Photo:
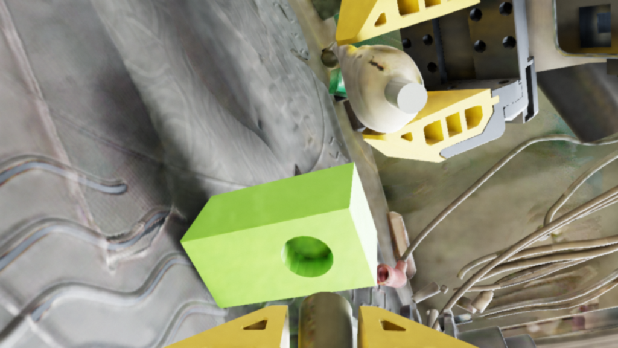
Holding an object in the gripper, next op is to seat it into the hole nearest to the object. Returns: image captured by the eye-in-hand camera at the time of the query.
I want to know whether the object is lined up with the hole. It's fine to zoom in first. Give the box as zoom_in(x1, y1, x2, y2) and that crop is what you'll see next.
zoom_in(230, 108, 470, 348)
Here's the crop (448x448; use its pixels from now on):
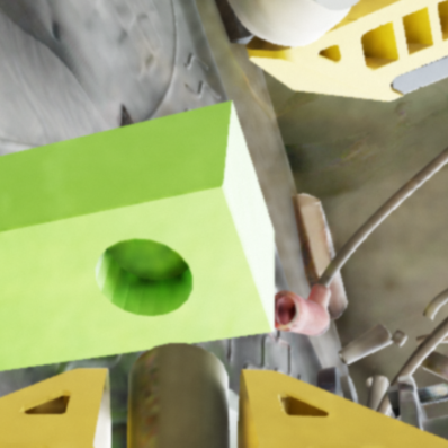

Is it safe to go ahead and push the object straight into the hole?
Not yet. Swing the object's back end 6.3° left and 3.1° farther from the camera, pivoting on its leading end. Shift the object 8.4 mm left and 14.0 mm farther from the camera. Then guide it straight in.

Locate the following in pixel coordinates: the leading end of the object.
x=178, y=378

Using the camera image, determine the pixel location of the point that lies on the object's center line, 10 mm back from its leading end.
x=178, y=438

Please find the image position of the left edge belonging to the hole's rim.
x=95, y=268

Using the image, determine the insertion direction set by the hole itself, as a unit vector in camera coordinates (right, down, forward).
[0.15, -0.47, 0.87]

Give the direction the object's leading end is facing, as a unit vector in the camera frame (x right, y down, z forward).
[0.03, -0.44, 0.89]

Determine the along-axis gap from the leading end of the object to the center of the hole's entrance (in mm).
34.5

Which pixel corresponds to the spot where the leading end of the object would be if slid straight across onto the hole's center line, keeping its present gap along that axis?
x=108, y=430

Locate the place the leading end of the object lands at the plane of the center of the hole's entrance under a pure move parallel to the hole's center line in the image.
x=199, y=229

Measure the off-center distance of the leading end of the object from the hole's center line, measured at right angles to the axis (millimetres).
16.4
